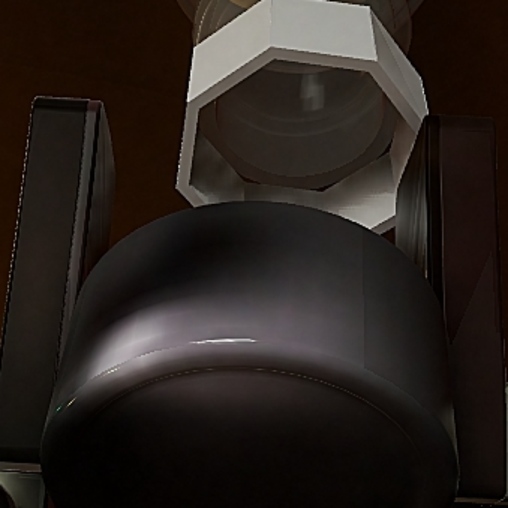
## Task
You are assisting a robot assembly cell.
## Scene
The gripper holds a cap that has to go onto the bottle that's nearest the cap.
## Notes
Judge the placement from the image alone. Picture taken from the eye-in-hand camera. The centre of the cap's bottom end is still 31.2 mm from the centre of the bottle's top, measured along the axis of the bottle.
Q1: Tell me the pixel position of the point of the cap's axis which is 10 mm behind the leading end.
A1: (250, 422)
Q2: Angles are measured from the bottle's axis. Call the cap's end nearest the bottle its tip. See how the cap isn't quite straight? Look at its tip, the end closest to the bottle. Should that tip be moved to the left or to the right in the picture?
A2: Left
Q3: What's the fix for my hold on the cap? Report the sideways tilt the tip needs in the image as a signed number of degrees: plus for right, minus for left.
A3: -2.1°
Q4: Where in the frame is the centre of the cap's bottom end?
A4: (256, 338)
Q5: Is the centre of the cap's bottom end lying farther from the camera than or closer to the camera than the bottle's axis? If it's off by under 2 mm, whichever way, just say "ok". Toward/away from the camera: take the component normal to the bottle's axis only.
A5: ok
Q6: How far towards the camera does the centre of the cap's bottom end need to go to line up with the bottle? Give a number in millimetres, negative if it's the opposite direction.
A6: 0
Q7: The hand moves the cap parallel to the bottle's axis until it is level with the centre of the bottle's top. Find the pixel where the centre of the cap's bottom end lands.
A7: (260, 160)
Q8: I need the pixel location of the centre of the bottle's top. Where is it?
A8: (301, 163)
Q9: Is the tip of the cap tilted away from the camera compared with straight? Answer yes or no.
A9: no
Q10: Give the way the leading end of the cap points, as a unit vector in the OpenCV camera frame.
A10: [0.08, -0.70, 0.71]
